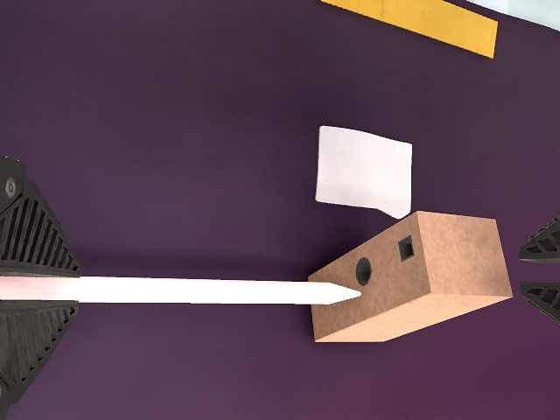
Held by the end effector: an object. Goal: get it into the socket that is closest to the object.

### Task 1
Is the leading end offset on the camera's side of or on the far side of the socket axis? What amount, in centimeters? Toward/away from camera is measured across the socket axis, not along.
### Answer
camera's side, 0.06 cm
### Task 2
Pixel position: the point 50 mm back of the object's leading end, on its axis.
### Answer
[249, 291]
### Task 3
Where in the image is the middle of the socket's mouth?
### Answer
[363, 271]
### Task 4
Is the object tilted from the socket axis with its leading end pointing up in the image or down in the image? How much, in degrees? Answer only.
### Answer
up, 1°
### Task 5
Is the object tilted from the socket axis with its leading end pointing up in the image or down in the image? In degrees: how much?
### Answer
up, 1°
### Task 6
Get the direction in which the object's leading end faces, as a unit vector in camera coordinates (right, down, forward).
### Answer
[0.90, 0.07, 0.42]
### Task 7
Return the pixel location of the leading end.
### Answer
[360, 293]
